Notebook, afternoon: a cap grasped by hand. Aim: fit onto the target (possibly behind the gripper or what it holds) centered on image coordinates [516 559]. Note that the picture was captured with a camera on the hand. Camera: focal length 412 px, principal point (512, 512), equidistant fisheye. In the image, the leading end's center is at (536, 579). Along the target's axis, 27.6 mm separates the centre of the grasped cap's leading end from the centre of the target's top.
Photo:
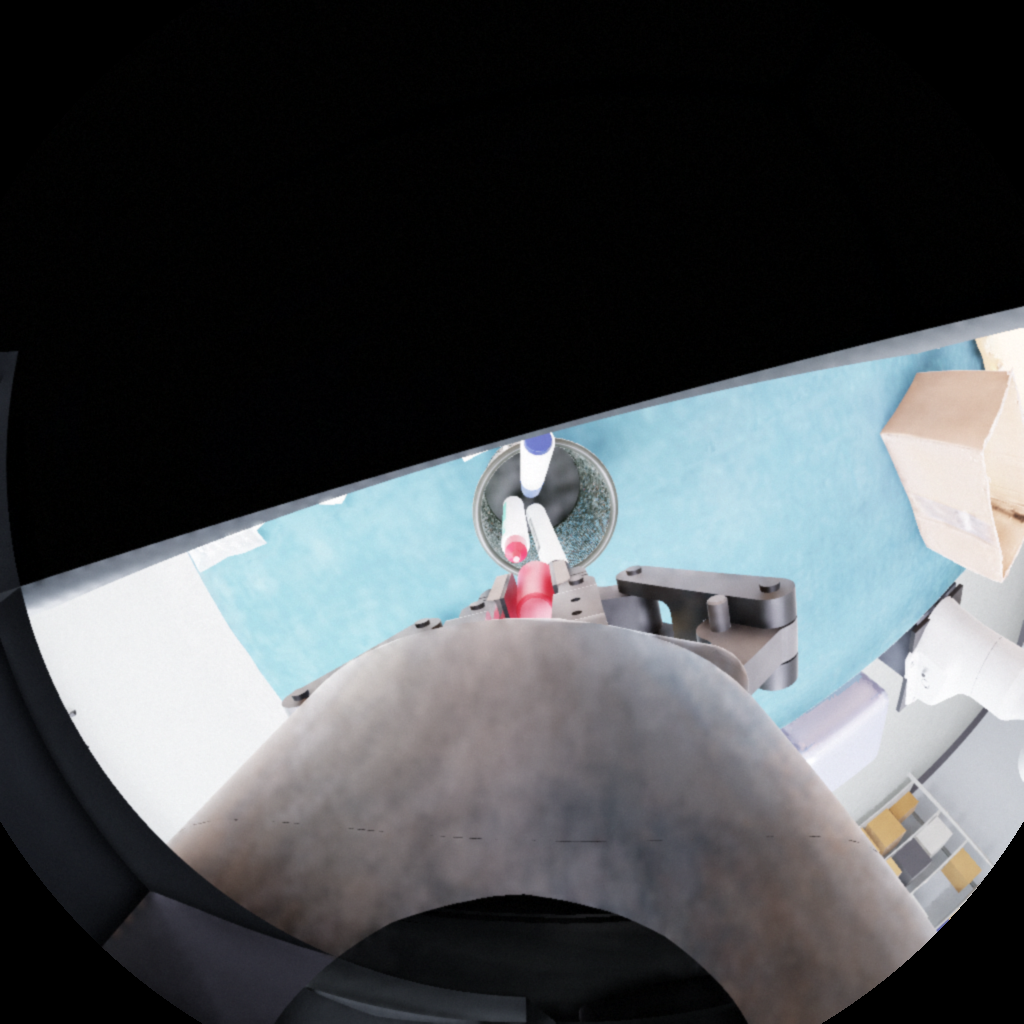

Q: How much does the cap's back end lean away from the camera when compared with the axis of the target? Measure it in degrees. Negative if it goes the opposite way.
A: -8
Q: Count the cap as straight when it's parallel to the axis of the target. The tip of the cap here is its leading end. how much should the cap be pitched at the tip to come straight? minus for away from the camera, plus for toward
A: +8°
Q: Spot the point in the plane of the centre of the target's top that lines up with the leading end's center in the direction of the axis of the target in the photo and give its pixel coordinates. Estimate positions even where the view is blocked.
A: (531, 558)
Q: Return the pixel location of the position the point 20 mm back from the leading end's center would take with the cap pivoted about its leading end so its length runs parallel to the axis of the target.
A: (541, 597)
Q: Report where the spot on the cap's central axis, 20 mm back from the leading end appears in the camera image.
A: (536, 592)
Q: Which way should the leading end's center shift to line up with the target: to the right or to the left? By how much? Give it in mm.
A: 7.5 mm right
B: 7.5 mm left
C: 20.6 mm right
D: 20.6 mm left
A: B
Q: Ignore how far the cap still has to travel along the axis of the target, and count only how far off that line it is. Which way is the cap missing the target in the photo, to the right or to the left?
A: It's missing it to the right.
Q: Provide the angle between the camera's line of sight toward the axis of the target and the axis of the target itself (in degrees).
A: 20
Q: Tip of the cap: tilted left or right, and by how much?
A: Right by 5°
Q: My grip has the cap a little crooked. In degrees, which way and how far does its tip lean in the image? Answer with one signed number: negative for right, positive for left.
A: -5°
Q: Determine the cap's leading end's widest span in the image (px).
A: 38
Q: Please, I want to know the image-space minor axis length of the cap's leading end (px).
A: 36
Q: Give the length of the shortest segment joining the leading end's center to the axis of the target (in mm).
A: 7.7
